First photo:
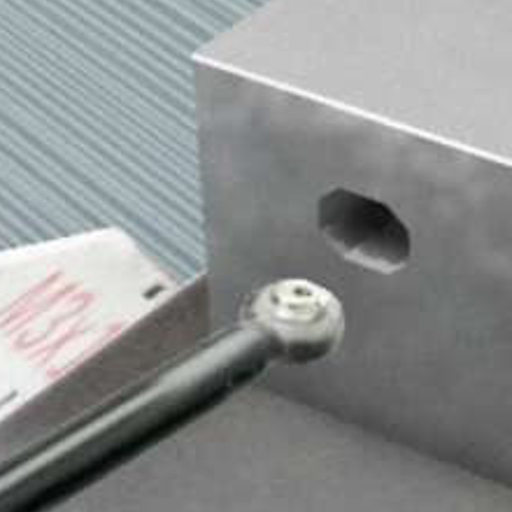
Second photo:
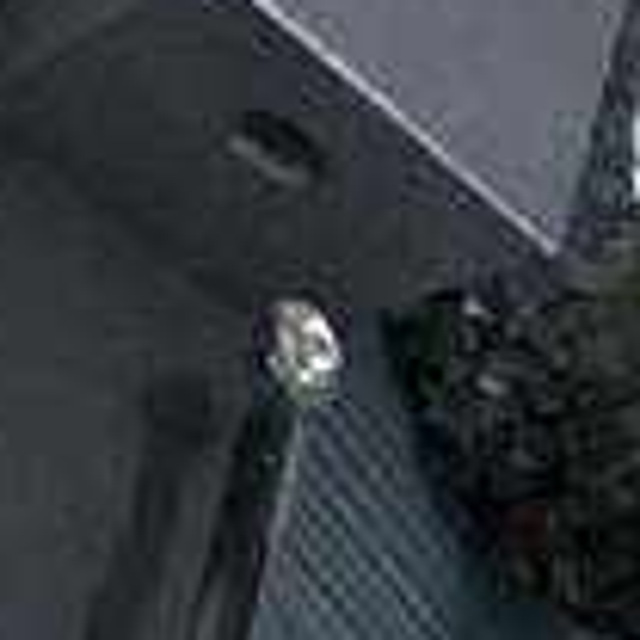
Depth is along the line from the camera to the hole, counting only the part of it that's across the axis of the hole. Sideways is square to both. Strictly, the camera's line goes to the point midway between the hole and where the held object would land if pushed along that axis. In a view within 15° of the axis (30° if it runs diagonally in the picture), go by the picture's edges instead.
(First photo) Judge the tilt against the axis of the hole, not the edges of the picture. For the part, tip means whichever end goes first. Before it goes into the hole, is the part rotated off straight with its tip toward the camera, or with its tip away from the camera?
It's rotated with its tip away from the camera.

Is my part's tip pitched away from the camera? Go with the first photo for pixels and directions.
Yes.

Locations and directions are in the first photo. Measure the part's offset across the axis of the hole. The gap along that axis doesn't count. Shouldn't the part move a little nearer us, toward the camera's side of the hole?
No

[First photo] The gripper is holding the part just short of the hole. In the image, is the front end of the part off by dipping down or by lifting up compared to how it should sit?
down
